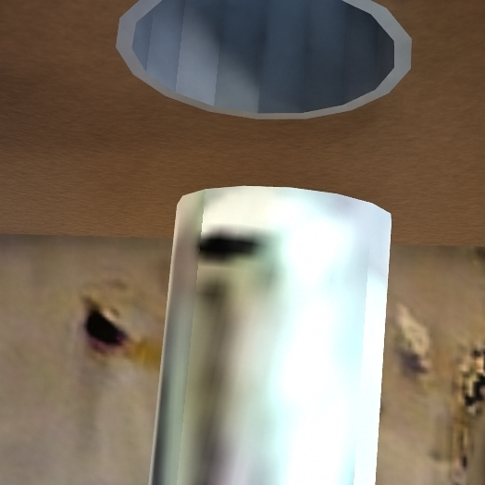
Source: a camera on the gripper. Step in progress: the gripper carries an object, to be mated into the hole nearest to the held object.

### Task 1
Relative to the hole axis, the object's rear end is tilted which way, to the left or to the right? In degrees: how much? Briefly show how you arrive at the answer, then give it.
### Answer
Leading end at [283, 213]
20 mm back along its center line: [263, 456]
If it were straight, that would be at [265, 457]
The difference has a component of 2.0 px to the left
At about 12.68 px/mm, that's 2.0 / 12.68 = 0.2 mm
Its rear end leans asin(0.2 / 20) = 1° that way, so its leading end points to the right
So: Left, 1 deg
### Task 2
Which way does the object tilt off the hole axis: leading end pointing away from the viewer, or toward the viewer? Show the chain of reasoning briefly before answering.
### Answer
If it were straight, the object would be seen about 72° from end-on
It's seen about 77° from end-on
Its rear end leans 77 - 72 = 5° away from the viewer, so its leading end points toward the viewer
So: Toward
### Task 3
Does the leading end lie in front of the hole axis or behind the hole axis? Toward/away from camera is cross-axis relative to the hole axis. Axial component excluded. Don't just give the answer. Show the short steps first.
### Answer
Leading end at [283, 213], hole at [262, 57]
Gap along the axis ≈ 9.9 mm
Pushed straight in, it lands at [291, 105]
Its miss has a component of 45.7 px away from the viewer
Scale that way ≈ 5.61 px/mm
Offset = 45.7 / 5.61 = 8.1 mm
So: Behind
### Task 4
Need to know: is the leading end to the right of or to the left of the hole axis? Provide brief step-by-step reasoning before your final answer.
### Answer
Leading end at [283, 213], hole at [262, 57]
Gap along the axis ≈ 9.9 mm
Pushed straight in, it lands at [291, 105]
Its miss has a component of 32.8 px to the right
Scale that way ≈ 12.21 px/mm
Offset = 32.8 / 12.21 = 2.7 mm
So: Right
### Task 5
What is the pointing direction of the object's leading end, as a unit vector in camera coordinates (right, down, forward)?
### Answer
[0.09, -0.98, 0.15]
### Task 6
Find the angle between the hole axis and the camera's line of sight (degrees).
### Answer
62 deg
